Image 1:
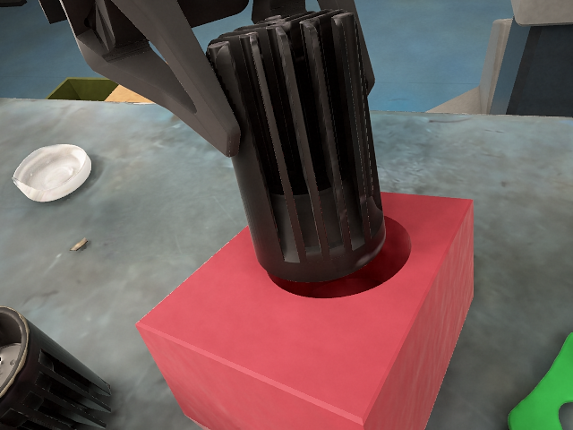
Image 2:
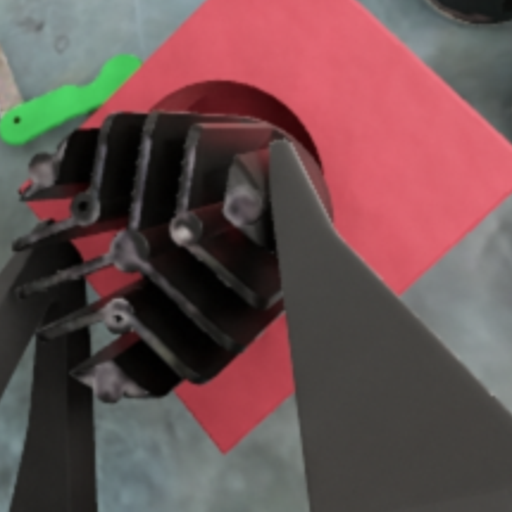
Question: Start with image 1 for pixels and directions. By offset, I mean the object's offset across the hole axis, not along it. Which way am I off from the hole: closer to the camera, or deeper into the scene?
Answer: Deeper into the scene.
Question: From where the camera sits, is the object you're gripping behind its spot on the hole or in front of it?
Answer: Behind
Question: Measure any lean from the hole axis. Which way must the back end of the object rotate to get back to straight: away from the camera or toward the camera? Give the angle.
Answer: Away from the camera, 3°
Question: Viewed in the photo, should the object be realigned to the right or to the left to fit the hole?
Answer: Right
